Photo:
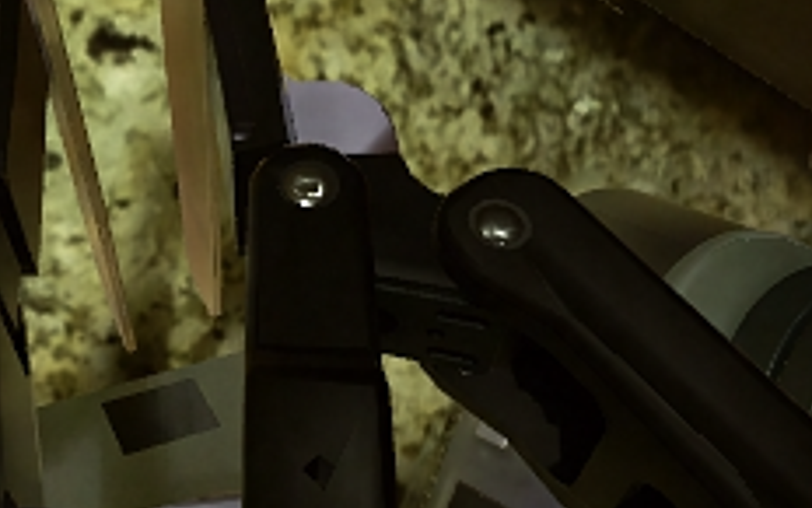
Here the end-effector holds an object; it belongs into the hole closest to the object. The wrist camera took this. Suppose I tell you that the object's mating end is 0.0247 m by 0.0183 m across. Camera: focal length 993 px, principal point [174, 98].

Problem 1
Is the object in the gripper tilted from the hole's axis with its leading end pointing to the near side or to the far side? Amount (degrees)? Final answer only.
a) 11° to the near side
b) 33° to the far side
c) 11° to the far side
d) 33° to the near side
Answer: b

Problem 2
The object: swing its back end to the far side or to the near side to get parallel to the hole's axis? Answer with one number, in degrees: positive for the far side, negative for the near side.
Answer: +33

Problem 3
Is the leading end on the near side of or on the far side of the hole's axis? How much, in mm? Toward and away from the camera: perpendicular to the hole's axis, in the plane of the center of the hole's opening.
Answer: near side, 0.7 mm

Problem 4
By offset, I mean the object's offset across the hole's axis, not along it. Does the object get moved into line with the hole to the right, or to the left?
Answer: left

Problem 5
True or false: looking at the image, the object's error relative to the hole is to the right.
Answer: True

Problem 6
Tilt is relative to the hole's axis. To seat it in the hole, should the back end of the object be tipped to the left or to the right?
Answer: right

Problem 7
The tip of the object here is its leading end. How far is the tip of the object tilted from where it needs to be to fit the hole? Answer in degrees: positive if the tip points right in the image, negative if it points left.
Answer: +2°

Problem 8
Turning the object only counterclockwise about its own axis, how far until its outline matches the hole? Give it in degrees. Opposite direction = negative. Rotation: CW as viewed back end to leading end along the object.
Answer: -1
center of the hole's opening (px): [160, 414]
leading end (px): [163, 306]
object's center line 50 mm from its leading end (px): [150, 223]
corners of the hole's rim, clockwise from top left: [100, 403], [193, 377], [221, 426], [124, 455]
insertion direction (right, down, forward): [0.03, 0.90, 0.43]
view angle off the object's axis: 20°
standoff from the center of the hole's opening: 35.6 mm
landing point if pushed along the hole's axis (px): [167, 416]
